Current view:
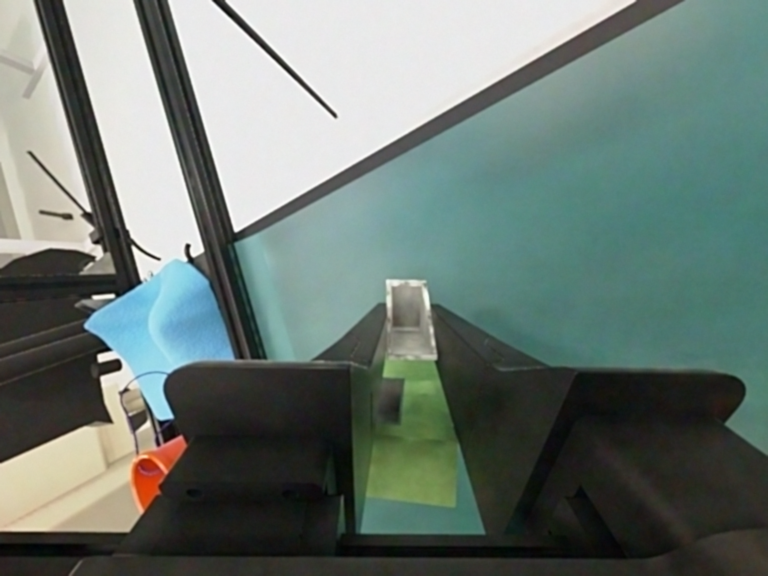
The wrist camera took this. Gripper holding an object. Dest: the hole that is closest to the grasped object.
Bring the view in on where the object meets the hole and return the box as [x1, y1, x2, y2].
[310, 250, 510, 450]
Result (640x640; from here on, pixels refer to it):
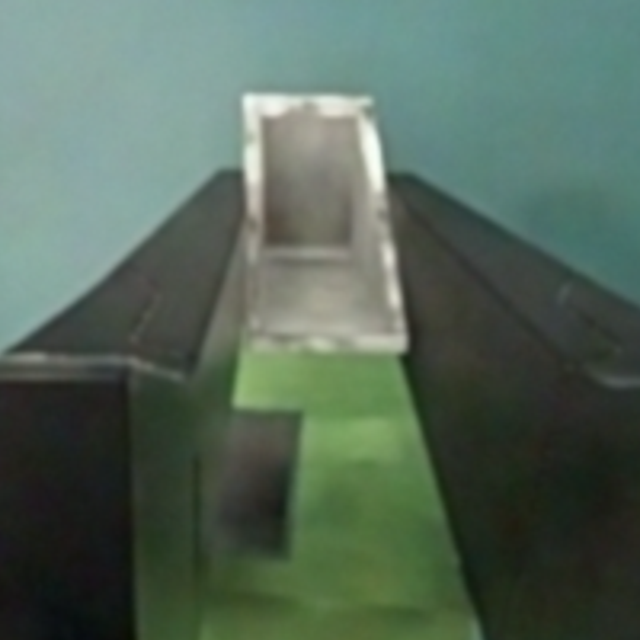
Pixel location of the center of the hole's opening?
(218, 467)
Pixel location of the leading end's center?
(312, 307)
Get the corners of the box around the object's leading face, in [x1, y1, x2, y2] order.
[241, 270, 406, 356]
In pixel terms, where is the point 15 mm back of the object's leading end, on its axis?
(315, 199)
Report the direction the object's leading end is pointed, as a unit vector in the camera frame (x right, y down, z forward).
[-0.01, 0.99, 0.13]
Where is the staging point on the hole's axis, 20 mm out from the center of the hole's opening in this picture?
(218, 321)
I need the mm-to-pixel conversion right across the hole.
7.5
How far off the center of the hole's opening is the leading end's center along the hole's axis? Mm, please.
20 mm
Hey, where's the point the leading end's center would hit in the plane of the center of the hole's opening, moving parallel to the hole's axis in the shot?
(309, 449)
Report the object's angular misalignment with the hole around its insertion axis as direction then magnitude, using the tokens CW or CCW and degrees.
CCW 8
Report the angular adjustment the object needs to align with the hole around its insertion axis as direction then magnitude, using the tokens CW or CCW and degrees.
CW 8
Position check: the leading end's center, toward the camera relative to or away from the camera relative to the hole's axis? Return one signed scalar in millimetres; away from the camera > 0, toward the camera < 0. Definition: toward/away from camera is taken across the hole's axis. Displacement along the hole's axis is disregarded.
5
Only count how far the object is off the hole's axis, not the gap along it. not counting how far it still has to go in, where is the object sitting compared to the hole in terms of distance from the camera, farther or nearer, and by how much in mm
farther, 5 mm
